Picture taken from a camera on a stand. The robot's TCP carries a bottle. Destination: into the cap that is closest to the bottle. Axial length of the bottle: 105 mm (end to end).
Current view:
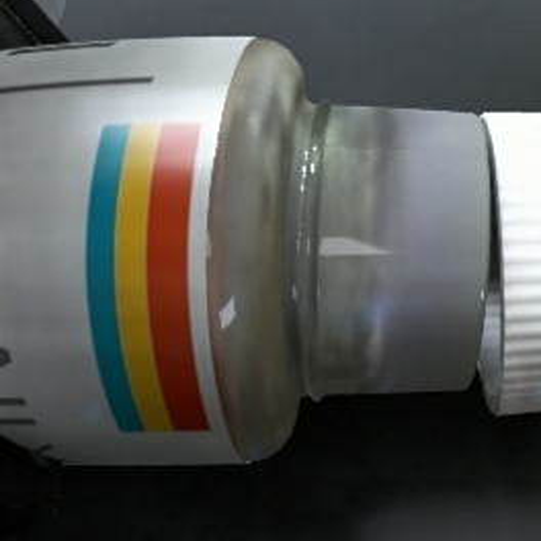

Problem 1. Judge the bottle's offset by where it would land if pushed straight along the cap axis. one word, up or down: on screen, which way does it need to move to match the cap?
down

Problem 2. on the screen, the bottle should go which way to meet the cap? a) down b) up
a

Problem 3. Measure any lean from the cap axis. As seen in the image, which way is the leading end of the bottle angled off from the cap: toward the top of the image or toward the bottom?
bottom

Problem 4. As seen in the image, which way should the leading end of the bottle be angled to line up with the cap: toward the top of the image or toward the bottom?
top

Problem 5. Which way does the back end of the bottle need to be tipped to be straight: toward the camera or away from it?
The back end needs to be tipped away from the camera.

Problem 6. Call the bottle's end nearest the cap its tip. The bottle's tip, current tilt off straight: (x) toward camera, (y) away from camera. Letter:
y
